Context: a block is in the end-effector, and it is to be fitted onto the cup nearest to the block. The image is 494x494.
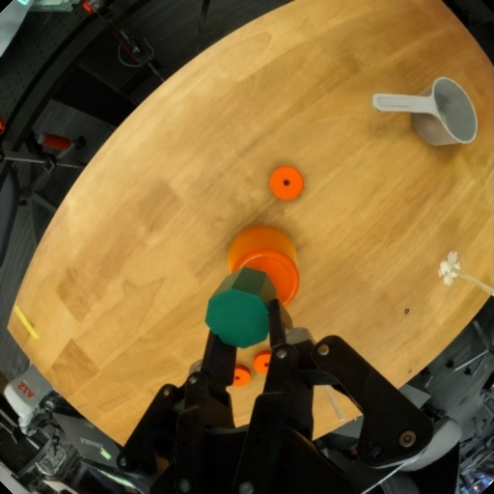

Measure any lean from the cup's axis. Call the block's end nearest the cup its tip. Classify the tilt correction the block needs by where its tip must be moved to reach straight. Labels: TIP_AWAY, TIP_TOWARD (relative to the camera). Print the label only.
TIP_AWAY
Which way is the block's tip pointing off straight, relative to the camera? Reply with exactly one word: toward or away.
toward
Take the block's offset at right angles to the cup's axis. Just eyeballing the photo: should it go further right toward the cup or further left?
It should go further right.
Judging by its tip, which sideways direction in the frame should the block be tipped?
Left
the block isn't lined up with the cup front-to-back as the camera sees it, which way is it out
forward, toward the camera
